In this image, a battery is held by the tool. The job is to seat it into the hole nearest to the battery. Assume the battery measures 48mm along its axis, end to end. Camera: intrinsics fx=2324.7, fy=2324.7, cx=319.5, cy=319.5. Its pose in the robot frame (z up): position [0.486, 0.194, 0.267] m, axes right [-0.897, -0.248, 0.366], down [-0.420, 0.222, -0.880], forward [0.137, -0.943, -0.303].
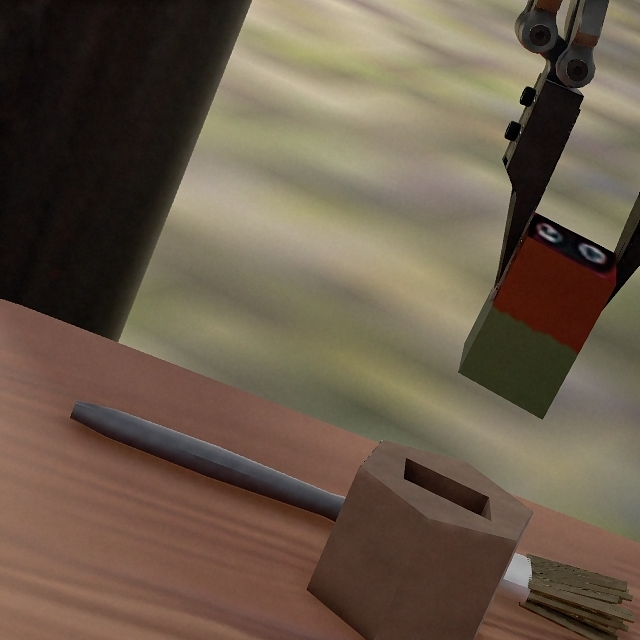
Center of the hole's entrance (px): (448, 489)

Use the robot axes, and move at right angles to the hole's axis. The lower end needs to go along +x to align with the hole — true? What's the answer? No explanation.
Yes

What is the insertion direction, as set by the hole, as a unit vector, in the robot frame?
[0.00, 0.00, -1.00]

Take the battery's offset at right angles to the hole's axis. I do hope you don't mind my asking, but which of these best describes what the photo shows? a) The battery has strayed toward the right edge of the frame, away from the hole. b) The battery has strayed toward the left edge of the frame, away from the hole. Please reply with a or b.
a
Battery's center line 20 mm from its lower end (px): (531, 325)

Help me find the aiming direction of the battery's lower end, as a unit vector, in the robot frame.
[0.07, -0.25, -0.97]
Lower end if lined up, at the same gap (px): (497, 379)
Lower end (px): (503, 380)
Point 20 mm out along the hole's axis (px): (475, 427)

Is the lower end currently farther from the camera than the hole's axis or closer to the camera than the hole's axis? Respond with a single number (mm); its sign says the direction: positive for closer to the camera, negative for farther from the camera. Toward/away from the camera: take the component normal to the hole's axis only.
-1

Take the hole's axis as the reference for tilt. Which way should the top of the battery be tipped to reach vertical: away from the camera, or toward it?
away
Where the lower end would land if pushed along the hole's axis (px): (454, 490)

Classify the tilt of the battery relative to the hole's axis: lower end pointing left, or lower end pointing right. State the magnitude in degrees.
3 degrees left
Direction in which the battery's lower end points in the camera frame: [-0.35, 0.77, 0.54]
